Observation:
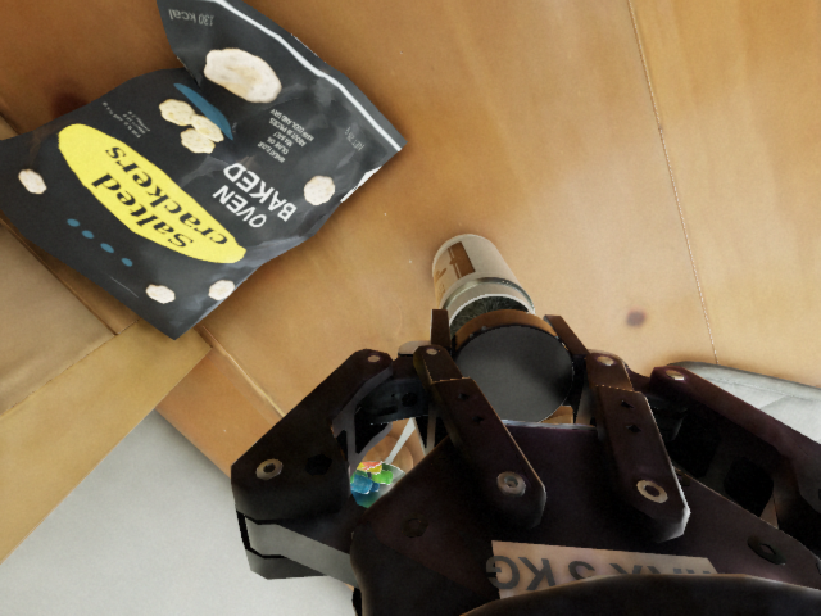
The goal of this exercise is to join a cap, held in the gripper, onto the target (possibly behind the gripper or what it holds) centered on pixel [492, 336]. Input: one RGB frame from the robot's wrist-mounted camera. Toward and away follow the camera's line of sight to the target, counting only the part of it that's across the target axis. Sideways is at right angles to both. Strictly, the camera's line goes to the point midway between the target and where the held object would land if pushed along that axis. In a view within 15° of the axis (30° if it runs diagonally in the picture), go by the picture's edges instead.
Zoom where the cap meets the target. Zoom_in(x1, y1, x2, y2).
zoom_in(380, 240, 590, 450)
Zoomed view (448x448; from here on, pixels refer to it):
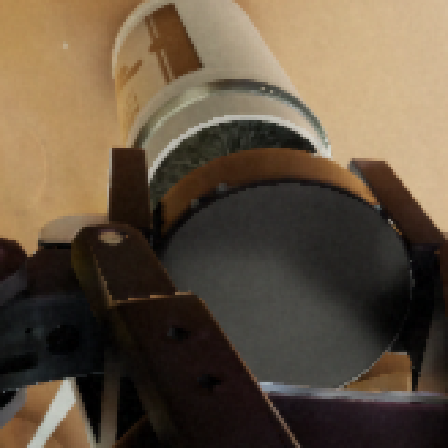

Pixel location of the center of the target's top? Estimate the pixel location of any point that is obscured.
[239, 205]

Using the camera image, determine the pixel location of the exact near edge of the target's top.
[208, 120]

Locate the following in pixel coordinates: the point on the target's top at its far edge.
[267, 282]

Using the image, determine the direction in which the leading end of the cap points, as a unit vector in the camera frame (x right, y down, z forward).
[0.04, -0.39, 0.92]

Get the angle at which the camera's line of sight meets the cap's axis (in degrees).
33°

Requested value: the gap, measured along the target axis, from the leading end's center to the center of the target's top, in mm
18.9 mm

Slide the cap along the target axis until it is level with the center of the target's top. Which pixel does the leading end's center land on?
[242, 207]

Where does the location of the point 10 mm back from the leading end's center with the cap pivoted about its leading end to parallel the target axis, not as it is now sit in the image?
[274, 295]

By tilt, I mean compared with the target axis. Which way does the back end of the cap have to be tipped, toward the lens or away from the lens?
Away from the lens

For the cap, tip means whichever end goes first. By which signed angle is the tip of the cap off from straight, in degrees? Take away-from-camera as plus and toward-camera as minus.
+3°
